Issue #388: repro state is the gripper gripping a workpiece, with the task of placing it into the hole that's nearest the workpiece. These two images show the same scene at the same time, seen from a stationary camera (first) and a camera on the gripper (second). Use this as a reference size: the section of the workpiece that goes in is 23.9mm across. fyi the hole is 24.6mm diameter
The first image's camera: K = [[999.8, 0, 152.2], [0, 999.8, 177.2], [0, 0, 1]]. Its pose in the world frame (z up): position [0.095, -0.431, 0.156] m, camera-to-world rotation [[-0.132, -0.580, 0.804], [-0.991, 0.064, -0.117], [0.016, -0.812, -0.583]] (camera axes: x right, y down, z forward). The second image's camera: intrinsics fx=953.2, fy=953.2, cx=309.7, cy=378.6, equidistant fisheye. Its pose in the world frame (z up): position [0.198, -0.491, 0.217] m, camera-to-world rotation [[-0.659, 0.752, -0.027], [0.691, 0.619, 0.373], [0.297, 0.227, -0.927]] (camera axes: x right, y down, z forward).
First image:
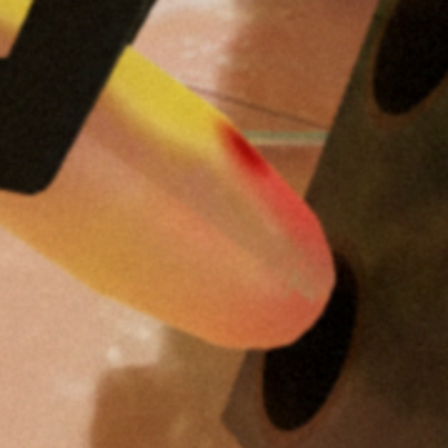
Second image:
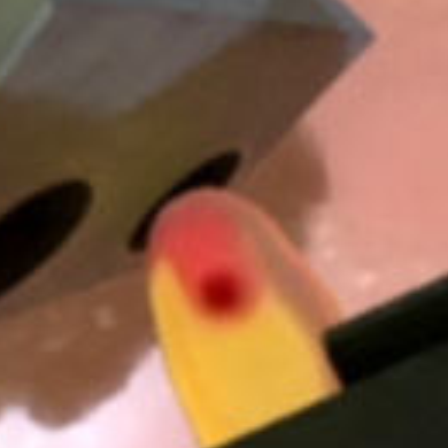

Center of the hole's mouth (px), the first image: (306, 339)
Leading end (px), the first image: (315, 313)
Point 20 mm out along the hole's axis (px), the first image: (169, 292)
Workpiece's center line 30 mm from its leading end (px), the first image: (127, 180)
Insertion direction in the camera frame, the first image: [0.91, 0.34, 0.23]
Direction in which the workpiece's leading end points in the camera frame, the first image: [0.81, 0.58, 0.07]
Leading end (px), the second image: (185, 201)
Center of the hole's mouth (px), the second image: (185, 202)
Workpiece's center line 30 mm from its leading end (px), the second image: (265, 367)
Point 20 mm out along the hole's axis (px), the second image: (265, 292)
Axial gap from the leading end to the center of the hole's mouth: 1.0 mm
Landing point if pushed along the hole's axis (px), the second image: (181, 196)
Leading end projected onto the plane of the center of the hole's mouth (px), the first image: (322, 316)
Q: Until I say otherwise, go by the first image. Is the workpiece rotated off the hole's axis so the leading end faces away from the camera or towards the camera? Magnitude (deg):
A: Towards, 8 degrees
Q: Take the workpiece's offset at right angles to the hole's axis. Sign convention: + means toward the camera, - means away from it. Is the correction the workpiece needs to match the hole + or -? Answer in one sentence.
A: The correction is -.
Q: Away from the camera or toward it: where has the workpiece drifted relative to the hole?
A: Toward it
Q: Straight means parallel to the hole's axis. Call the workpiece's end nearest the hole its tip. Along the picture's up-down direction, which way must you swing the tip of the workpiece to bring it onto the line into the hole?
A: Upward
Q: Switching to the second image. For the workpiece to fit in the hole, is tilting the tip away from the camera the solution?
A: No
